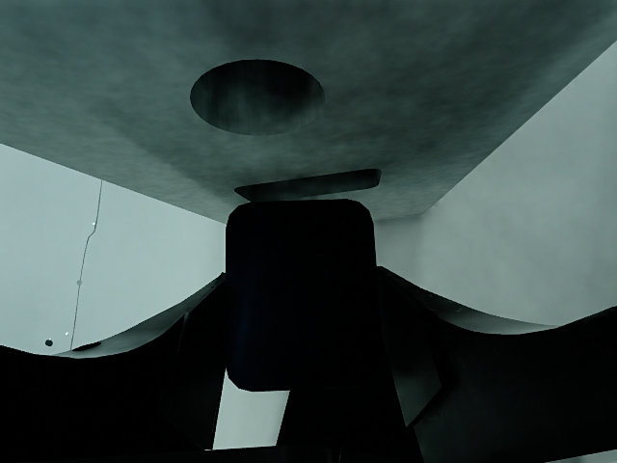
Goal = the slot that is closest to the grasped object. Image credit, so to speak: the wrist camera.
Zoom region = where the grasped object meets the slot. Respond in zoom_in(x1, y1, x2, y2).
zoom_in(160, 90, 500, 430)
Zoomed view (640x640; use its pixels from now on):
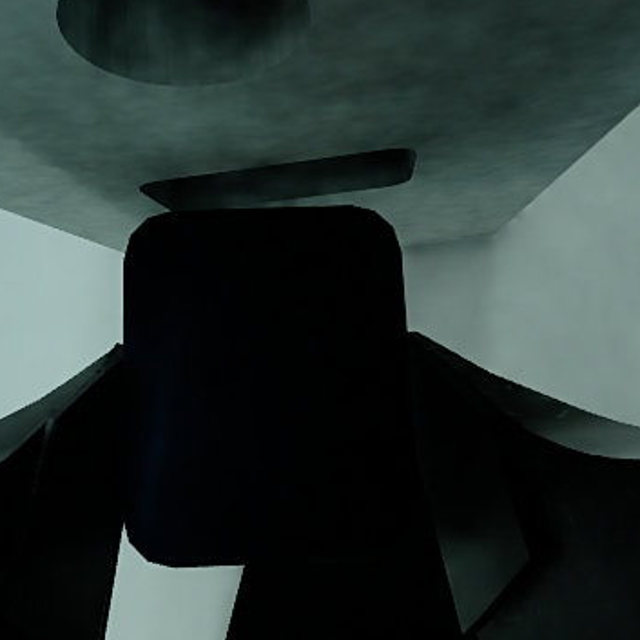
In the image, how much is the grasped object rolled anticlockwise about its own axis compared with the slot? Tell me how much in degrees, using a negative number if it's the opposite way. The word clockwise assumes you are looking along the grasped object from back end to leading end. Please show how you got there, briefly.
Across its leading end, its midline runs from x=158, y=220 to x=365, y=214
Matched to the slot, that would run from x=163, y=224 to x=367, y=209
So it's rolled about 10° clockwise
Answer: -10
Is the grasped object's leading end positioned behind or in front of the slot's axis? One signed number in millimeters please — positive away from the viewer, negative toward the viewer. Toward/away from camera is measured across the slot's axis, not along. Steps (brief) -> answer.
Leading end at x=262, y=217, slot at x=280, y=184
Gap along the axis ≈ 7.6 mm
Pushed straight in, it lands at x=259, y=188
Its miss has a component of 2.4 px away from the viewer
Scale that way ≈ 1.1 px/mm
Offset = 2.4 / 1.1 = 2.2 mm
Answer: 2.2
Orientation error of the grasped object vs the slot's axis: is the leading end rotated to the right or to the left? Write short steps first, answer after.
Leading end at x=262, y=217
50 mm back along its center line: x=268, y=417
If it were straight, that would be at x=279, y=416
The difference has a component of 10.7 px to the left
At about 4.11 px/mm, that's 10.7 / 4.11 = 2.6 mm
Its back end leans asin(2.6 / 50) = 3° that way, so its leading end points to the right
Answer: Right
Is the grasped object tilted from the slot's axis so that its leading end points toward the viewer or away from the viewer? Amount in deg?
Away, 1°
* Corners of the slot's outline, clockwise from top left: x=130, y=184, x=419, y=144, x=410, y=184, x=175, y=214
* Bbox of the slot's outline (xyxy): [130, 144, 419, 214]
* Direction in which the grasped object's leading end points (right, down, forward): [-0.04, -0.99, 0.16]
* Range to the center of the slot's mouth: 14.8 cm
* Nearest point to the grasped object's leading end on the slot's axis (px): x=282, y=213
